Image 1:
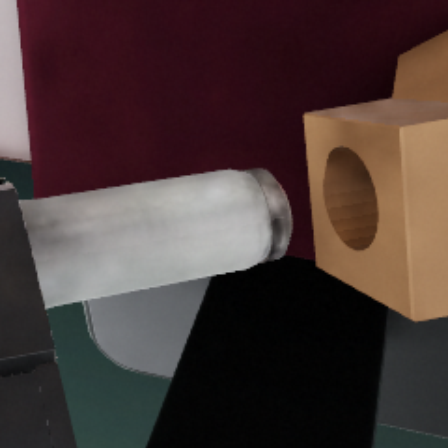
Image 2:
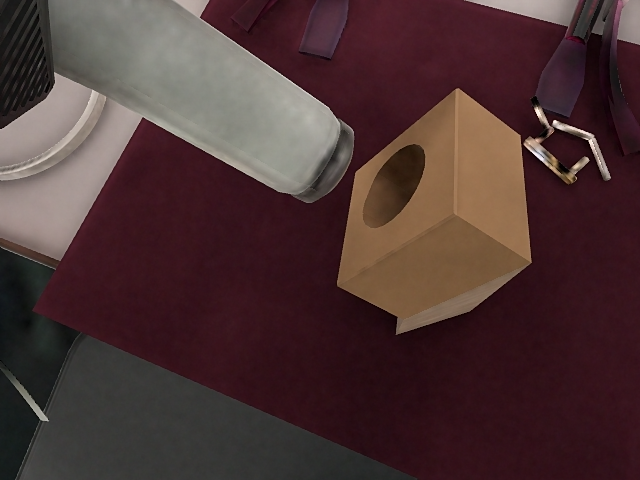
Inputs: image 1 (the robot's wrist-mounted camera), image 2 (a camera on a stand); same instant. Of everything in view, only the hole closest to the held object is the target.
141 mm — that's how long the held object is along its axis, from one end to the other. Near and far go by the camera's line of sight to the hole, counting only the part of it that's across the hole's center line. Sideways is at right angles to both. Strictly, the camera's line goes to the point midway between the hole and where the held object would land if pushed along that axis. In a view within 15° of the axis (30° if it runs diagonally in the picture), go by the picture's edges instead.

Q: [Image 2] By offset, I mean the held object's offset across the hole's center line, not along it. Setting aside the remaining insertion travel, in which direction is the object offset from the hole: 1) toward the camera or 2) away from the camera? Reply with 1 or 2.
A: 2
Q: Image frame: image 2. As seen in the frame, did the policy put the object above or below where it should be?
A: Below
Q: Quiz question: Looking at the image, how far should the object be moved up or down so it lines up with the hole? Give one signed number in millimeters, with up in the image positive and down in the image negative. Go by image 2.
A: +4 mm
